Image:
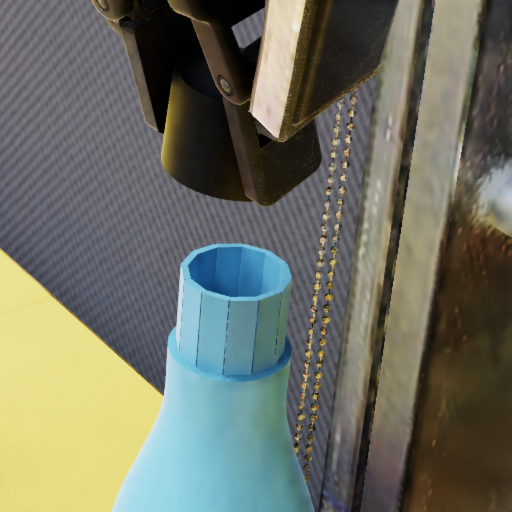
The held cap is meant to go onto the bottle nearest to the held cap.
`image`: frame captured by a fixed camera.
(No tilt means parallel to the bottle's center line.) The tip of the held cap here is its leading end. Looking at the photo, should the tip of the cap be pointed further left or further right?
It should be pointed further right.
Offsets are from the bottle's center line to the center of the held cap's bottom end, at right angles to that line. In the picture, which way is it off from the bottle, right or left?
left
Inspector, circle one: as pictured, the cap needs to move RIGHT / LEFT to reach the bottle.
Right
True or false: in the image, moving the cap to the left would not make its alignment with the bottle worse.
False
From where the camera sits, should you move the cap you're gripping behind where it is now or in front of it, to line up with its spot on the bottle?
Behind
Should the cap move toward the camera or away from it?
away
